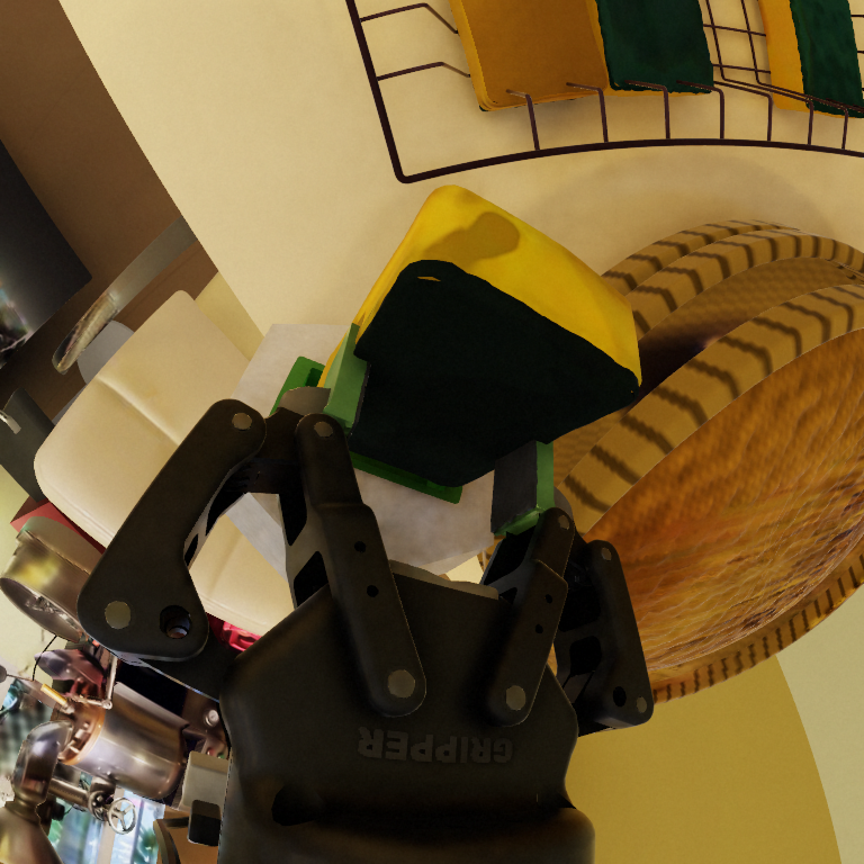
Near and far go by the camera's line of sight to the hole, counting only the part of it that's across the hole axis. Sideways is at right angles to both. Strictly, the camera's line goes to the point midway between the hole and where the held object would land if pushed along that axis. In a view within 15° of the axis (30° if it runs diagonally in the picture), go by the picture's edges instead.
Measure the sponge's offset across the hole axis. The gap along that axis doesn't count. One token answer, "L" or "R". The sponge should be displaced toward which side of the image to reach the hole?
L
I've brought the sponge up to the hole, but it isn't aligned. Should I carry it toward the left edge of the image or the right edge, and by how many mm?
The left edge, 4.8 mm
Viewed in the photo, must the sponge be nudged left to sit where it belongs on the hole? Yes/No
Yes
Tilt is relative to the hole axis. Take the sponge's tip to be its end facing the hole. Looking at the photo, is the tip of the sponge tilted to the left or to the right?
To the left.
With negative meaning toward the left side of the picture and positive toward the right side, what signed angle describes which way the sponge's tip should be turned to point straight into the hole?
+6°
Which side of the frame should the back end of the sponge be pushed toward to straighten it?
Left
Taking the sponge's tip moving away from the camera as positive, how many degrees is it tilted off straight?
10°
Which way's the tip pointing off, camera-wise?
Away from the camera.
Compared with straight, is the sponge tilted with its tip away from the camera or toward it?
It's tilted with its tip away from the camera.
